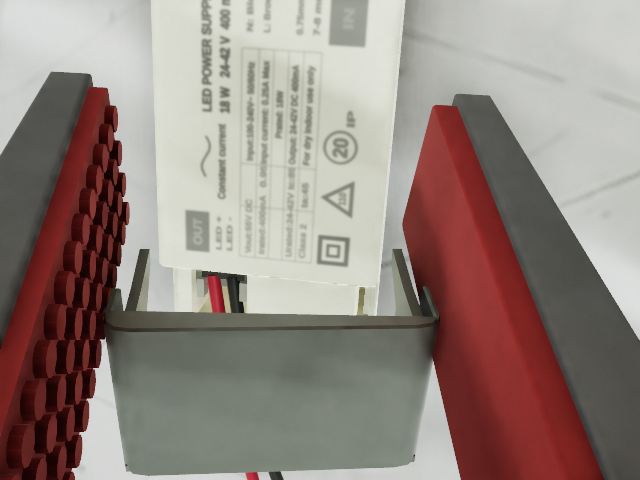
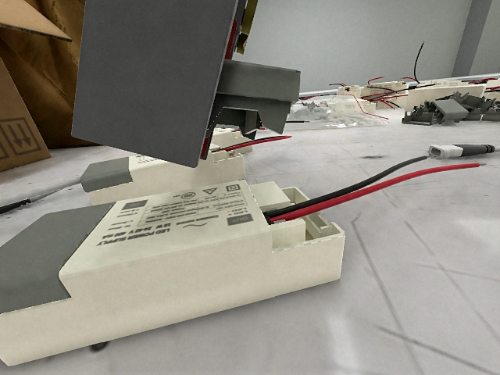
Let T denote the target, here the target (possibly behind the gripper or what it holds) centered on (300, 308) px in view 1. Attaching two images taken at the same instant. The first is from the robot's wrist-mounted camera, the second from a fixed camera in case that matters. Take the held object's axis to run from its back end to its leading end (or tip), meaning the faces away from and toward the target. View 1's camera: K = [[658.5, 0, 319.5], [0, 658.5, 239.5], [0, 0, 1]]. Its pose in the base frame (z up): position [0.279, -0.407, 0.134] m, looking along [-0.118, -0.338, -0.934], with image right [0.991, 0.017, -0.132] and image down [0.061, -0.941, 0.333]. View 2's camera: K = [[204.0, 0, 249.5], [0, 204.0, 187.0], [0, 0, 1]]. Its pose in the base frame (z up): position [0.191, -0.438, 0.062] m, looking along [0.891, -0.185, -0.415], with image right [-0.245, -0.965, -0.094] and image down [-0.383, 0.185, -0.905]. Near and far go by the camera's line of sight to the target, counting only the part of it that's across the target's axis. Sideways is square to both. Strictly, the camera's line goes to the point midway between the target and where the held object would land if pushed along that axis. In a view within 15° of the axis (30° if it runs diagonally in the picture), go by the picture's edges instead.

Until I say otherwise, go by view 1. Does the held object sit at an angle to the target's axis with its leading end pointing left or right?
left
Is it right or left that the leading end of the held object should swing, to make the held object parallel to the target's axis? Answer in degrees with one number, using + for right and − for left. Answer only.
16
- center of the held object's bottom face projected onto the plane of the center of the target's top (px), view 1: x=298, y=255
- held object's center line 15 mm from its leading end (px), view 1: x=274, y=386
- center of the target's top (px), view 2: x=266, y=192
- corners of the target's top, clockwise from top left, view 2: x=245, y=185, x=273, y=180, x=291, y=200, x=257, y=206
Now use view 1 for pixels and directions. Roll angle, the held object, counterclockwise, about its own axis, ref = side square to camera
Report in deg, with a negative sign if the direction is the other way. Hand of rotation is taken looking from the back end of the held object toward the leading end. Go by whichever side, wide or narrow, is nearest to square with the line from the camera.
-3
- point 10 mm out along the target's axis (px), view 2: x=264, y=168
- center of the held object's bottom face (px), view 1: x=272, y=312
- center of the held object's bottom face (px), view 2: x=234, y=137
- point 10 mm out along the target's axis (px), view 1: x=290, y=333
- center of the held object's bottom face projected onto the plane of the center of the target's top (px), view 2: x=241, y=197
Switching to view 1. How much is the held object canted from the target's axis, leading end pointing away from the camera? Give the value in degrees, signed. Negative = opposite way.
-7
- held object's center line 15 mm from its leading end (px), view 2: x=236, y=91
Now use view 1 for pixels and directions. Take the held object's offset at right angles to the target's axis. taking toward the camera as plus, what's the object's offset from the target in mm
+9.5 mm
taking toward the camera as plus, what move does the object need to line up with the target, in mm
-9.5 mm
